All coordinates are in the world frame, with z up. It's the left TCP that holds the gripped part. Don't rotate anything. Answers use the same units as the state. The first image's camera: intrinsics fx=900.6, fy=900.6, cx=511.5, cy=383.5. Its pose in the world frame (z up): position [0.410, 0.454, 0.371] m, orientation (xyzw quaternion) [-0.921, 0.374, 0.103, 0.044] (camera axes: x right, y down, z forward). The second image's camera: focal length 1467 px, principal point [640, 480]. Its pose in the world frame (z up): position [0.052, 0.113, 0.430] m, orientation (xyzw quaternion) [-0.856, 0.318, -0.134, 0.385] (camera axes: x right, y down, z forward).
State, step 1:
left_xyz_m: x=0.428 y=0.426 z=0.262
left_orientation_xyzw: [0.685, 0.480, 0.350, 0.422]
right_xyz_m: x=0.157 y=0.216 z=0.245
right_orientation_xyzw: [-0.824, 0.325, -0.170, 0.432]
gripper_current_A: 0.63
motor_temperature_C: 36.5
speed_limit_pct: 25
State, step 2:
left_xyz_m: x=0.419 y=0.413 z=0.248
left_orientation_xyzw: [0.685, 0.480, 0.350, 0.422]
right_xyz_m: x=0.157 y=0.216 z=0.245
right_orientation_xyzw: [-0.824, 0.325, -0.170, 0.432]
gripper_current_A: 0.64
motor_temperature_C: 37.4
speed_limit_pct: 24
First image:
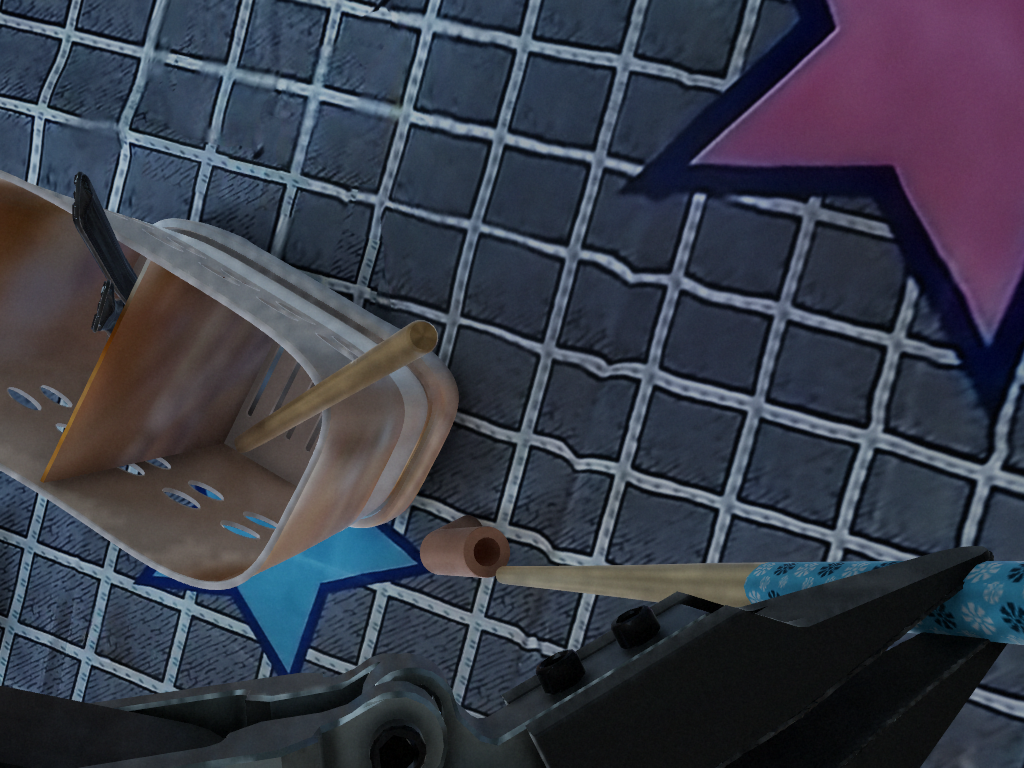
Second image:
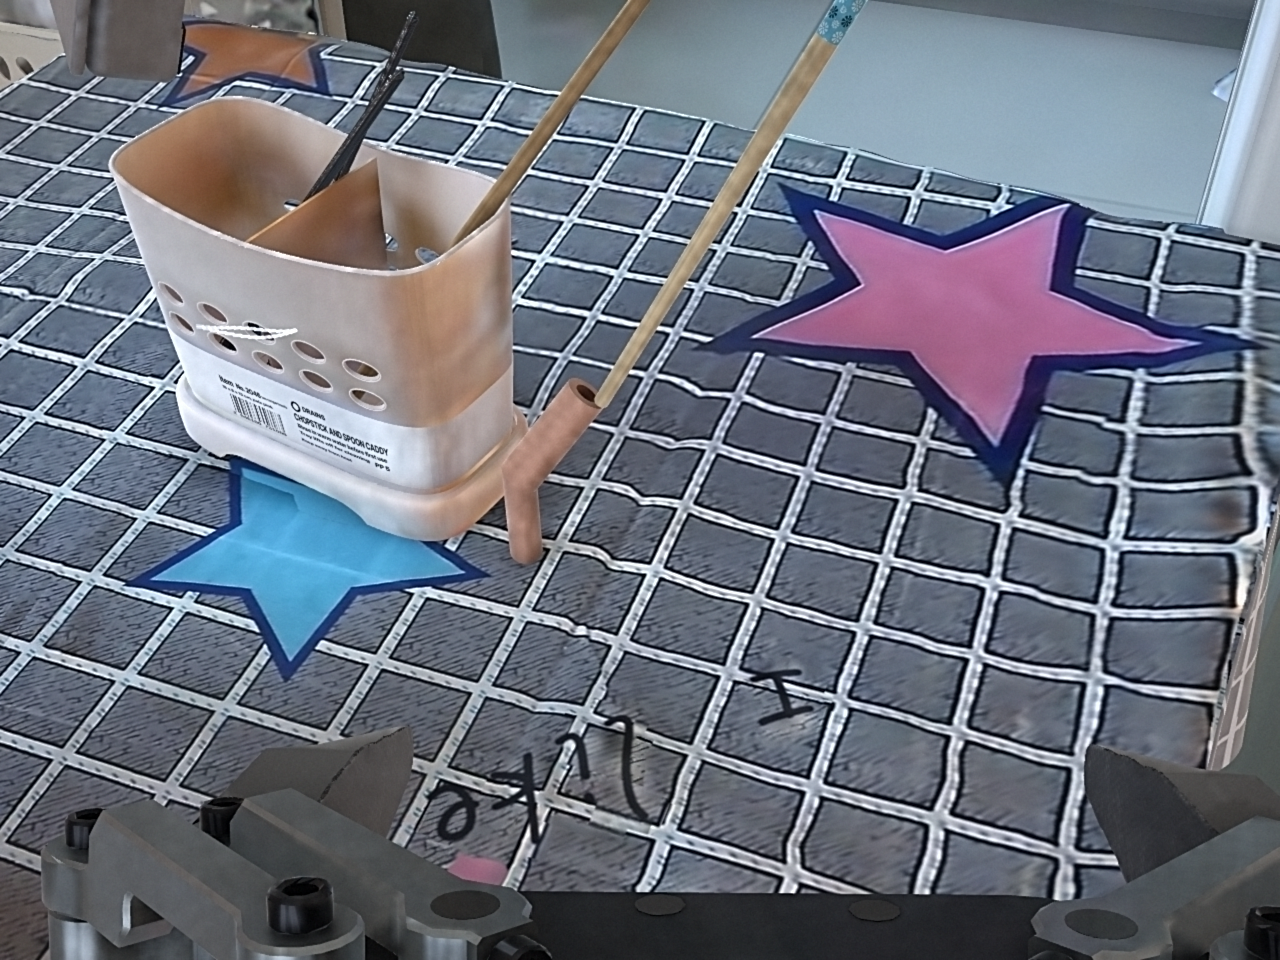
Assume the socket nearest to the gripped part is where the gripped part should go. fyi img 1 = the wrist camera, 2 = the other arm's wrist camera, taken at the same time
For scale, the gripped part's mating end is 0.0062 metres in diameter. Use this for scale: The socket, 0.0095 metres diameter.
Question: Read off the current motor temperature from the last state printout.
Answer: 37.4 C

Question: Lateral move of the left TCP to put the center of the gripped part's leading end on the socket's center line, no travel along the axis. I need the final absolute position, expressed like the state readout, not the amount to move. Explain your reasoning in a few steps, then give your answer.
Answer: Now at x=0.419 y=0.413 z=0.248
Move by x=0.002 y=0.008 z=0.001
x: 0.419 + 0.002 = 0.421
y: 0.413 + 0.008 = 0.421
z: 0.248 + 0.001 = 0.249
=> x=0.421 y=0.421 z=0.249

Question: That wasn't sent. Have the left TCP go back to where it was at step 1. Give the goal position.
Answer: x=0.428 y=0.426 z=0.262

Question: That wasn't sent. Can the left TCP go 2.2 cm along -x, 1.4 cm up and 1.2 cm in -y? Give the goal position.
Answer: x=0.397 y=0.401 z=0.262
